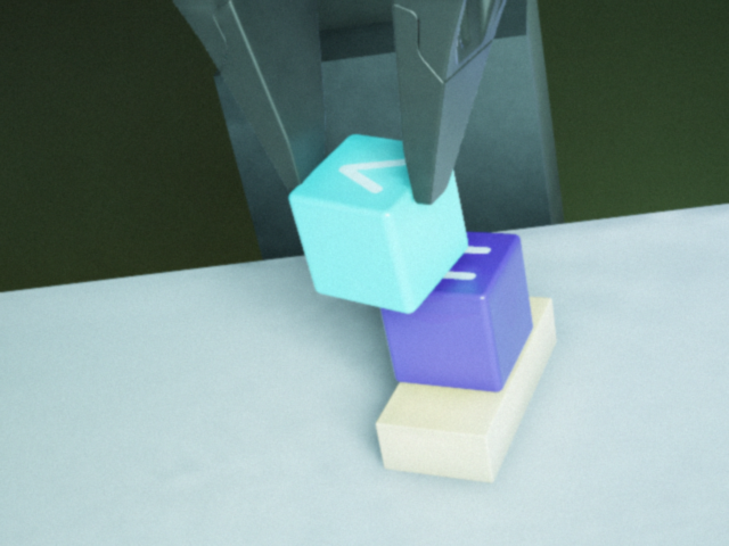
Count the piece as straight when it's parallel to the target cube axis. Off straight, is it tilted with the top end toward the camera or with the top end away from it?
Top toward
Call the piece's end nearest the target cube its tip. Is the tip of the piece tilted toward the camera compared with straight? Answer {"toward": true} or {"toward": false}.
{"toward": false}
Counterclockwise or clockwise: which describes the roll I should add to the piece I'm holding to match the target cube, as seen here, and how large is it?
Counterclockwise, 11°.
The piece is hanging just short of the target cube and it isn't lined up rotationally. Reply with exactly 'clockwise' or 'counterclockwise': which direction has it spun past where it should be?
clockwise
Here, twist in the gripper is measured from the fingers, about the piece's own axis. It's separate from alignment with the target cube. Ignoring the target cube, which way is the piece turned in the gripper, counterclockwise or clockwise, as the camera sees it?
It's turned clockwise in the gripper.
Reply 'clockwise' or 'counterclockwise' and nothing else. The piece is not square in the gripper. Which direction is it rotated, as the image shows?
clockwise
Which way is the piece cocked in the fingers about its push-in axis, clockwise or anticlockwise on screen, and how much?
clockwise, 8°
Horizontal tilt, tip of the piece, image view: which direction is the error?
Right
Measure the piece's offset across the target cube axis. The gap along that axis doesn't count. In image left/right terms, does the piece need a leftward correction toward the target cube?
No
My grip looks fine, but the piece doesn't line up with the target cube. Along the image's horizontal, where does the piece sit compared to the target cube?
To the left of it.
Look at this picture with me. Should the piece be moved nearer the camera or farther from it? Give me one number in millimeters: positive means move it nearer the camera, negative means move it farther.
-3 mm
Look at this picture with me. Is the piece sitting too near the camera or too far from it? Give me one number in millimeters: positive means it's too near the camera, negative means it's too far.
+3 mm
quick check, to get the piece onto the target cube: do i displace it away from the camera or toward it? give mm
away from the camera, 3 mm
